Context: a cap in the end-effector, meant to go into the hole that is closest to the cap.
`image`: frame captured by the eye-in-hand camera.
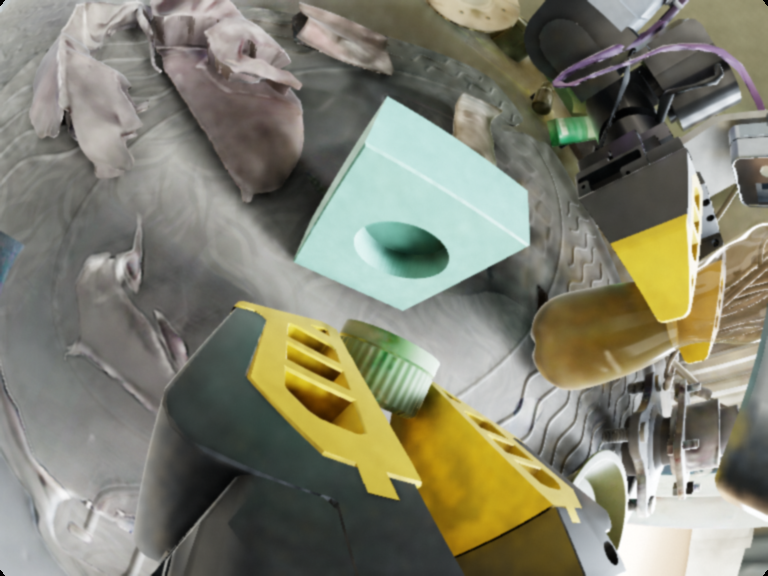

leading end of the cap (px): (391, 344)
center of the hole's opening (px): (400, 253)
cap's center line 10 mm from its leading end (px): (376, 376)
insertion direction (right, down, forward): [0.23, -0.86, 0.45]
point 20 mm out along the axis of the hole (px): (386, 310)
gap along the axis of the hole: 0.0286 m
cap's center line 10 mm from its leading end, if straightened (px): (383, 378)
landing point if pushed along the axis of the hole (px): (411, 258)
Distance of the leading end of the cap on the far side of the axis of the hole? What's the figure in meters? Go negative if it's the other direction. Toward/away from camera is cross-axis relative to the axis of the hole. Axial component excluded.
+0.0016
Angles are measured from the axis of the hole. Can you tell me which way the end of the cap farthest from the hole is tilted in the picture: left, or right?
Left
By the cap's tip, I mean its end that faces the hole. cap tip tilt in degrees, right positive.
12
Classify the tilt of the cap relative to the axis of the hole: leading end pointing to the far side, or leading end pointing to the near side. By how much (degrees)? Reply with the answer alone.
8° to the near side
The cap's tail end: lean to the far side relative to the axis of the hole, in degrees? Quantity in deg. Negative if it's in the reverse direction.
+8
